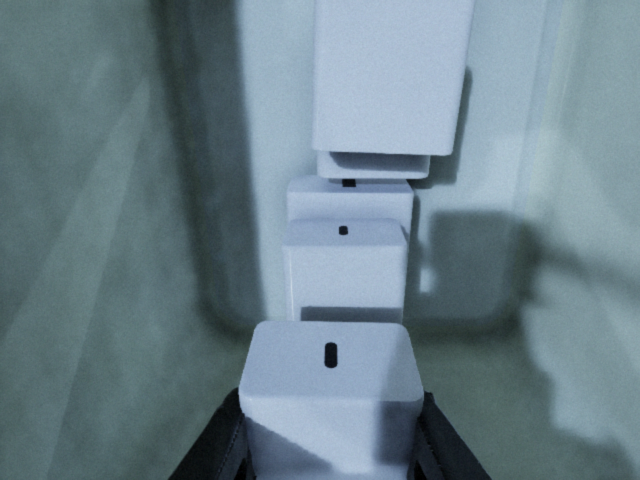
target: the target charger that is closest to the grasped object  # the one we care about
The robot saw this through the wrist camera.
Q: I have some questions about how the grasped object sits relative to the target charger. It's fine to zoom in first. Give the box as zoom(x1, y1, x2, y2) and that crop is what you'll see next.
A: zoom(160, 120, 520, 480)
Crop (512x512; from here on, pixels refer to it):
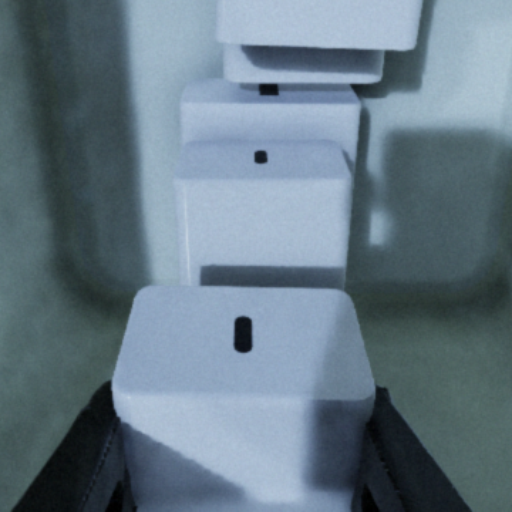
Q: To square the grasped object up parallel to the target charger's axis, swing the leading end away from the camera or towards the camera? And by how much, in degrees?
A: 3° away
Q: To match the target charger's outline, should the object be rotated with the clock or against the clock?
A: against
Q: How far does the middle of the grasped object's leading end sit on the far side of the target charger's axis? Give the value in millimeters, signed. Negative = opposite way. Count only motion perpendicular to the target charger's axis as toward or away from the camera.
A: 10
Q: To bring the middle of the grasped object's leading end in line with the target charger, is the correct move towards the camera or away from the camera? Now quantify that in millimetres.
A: 10 mm towards
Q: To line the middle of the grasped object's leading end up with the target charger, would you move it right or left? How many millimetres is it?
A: 4 mm right
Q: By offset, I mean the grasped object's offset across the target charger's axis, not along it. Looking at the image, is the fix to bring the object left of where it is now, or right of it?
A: The fix is to bring it right.
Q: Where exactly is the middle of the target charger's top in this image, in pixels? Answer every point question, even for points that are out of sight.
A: [261, 263]
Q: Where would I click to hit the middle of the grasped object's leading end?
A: [241, 369]
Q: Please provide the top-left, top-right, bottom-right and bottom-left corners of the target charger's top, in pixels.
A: [174, 179], [350, 178], [339, 338], [184, 336]
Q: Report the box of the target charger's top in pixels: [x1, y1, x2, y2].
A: [174, 178, 350, 338]
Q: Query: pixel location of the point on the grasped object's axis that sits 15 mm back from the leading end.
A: [241, 433]
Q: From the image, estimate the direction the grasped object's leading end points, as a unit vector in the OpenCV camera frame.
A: [0.03, -0.44, 0.90]
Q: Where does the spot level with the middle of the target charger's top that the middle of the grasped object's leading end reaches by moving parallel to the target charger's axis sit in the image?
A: [243, 298]
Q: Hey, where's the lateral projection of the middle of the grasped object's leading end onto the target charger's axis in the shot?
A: [263, 330]
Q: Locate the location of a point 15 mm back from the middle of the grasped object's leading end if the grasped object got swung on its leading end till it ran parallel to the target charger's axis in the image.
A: [240, 430]
